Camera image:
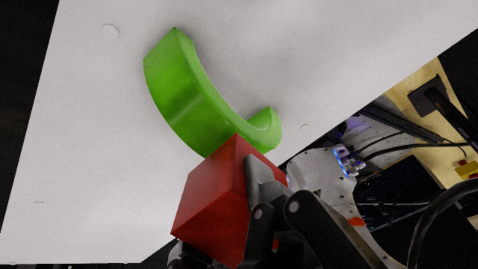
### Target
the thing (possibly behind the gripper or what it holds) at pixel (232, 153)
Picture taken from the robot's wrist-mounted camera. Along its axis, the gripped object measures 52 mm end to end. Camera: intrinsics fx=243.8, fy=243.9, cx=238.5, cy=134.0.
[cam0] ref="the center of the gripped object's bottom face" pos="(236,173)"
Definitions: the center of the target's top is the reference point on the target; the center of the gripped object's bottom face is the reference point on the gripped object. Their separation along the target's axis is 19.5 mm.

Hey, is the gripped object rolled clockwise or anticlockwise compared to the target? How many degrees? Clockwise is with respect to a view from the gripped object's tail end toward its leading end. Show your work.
Across its leading end, its midline runs from (210,153) to (260,191)
Matched to the target, that would run from (212,152) to (258,192)
So it's rolled about 4° anticlockwise
Answer: 4 degrees anticlockwise
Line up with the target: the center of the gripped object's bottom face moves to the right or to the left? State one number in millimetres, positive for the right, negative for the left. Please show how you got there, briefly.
Leading end at (236,173), target at (232,153)
Gap along the axis ≈ 19.5 mm
Pushed straight on, it lands at (232,151)
Its miss has a component of 0.4 px to the right
Scale that way ≈ 1.28 px/mm
Offset = 0.4 / 1.28 = 0.3 mm
Answer: -0.3
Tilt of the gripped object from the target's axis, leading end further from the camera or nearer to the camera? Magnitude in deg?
21 degrees further
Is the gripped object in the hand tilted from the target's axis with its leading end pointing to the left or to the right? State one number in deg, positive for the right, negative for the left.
8
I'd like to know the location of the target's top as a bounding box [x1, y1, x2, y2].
[203, 134, 261, 168]
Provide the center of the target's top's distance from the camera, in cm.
19.3 cm
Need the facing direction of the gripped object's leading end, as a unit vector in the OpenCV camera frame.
[0.02, -0.53, 0.85]
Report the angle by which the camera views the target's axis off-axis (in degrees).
57
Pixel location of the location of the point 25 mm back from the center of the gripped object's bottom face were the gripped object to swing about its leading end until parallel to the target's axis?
(242,206)
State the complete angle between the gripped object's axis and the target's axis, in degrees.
22
